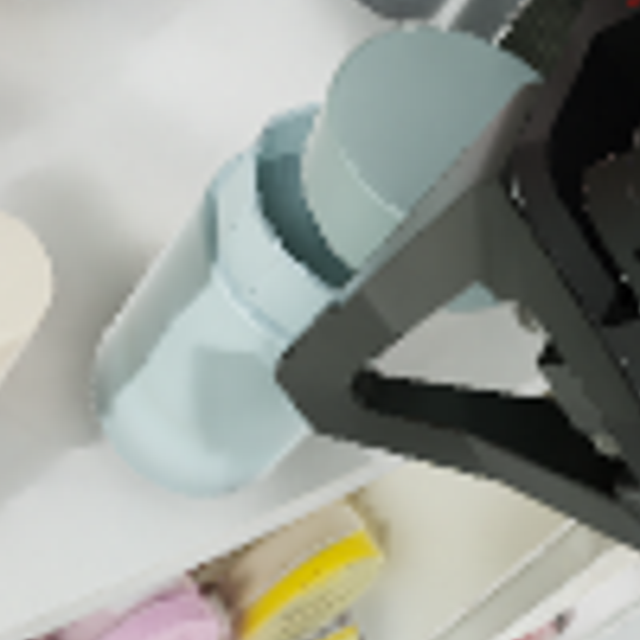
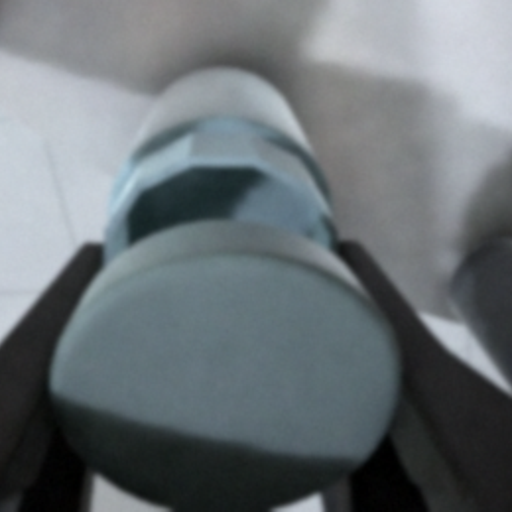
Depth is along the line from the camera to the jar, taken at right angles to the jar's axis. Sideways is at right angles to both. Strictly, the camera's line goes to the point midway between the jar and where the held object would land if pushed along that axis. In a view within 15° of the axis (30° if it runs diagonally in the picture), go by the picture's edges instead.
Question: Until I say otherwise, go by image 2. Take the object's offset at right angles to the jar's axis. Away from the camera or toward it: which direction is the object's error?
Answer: Away from the camera.
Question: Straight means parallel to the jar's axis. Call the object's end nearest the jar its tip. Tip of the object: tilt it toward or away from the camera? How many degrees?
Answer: Toward, 10°
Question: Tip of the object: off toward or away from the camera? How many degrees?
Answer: Away, 10°
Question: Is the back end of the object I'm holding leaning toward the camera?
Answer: Yes.
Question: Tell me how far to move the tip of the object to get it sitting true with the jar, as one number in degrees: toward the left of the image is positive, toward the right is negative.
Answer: -2°
